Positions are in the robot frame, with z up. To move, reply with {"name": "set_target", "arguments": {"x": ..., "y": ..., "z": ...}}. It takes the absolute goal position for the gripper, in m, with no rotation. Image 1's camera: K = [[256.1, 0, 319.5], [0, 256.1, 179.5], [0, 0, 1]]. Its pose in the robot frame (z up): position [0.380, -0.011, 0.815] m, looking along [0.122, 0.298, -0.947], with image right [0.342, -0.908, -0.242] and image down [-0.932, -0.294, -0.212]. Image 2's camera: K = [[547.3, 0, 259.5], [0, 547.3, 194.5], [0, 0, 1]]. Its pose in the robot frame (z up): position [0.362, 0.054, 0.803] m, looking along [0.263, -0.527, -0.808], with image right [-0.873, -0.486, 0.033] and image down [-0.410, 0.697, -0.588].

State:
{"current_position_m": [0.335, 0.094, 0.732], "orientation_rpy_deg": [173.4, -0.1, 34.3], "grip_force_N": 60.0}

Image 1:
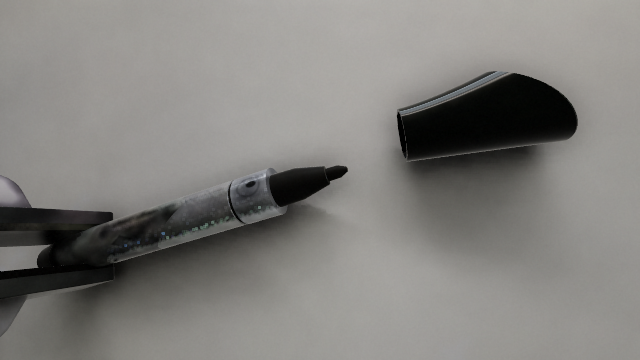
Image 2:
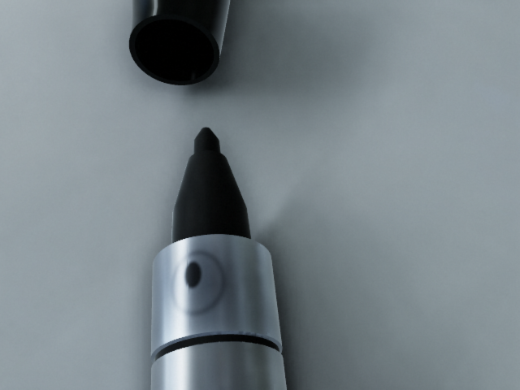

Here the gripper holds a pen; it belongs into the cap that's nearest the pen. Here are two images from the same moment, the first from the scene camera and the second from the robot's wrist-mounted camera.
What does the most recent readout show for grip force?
60.0 N
